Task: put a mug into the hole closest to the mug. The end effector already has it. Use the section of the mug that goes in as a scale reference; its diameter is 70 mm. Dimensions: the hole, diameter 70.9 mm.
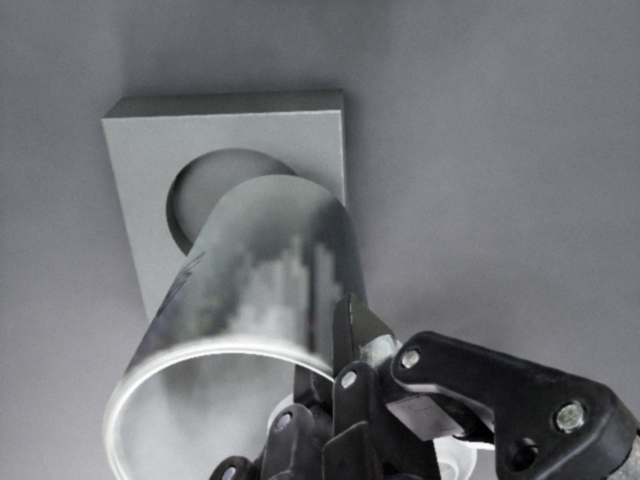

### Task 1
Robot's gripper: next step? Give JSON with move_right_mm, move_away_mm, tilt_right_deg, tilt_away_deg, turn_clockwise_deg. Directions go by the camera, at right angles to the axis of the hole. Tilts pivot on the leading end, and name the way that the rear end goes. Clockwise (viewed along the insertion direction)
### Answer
{"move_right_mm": -20.6, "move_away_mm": 0.4, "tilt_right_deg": -1, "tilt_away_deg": 0, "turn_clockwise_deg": 0}
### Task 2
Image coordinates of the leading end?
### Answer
(281, 241)
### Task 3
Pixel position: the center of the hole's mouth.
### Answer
(241, 219)
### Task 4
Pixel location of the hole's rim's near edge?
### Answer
(258, 151)
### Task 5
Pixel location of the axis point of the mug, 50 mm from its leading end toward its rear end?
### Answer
(271, 305)
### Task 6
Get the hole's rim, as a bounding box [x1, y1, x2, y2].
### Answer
[166, 147, 317, 282]
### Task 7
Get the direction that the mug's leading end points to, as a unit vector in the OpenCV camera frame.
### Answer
[0.04, -0.50, 0.86]
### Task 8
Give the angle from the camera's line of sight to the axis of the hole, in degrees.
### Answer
30.0 deg
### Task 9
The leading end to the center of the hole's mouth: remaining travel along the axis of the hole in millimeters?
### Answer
11 mm
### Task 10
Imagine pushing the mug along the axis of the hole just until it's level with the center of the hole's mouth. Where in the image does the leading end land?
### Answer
(284, 229)
